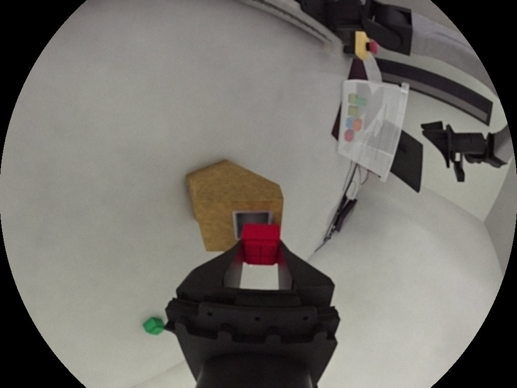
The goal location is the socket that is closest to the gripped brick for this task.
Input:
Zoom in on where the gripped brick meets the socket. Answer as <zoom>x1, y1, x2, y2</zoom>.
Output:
<zoom>220, 170, 320, 270</zoom>
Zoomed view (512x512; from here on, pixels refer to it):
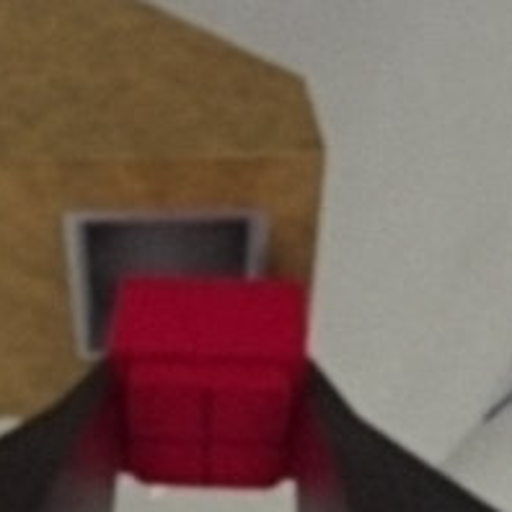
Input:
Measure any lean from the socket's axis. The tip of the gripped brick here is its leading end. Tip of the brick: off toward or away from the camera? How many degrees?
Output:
Away, 2°
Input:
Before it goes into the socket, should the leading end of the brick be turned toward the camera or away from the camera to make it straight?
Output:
toward
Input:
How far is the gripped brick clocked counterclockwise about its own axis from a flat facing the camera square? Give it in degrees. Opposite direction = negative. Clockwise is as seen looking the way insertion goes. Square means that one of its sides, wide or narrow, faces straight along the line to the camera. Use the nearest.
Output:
2
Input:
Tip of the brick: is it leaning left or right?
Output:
Right.
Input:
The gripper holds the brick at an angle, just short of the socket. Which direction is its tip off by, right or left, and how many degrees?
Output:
Right, 5 degrees
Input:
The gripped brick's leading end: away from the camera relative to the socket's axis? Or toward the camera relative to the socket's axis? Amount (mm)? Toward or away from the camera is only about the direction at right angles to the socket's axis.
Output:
away, 6.1 mm
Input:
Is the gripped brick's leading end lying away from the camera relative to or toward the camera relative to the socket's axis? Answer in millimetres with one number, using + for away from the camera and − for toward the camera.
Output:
6.1
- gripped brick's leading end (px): [213, 345]
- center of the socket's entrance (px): [167, 289]
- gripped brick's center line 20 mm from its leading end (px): [207, 424]
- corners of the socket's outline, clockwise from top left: [74, 221], [257, 217], [251, 348], [87, 352]
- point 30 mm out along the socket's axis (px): [170, 407]
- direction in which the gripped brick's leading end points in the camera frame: [0.06, -0.48, 0.88]
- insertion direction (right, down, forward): [-0.04, -0.50, 0.86]
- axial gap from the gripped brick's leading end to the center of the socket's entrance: 9.5 mm
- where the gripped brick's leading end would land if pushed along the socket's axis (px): [210, 311]
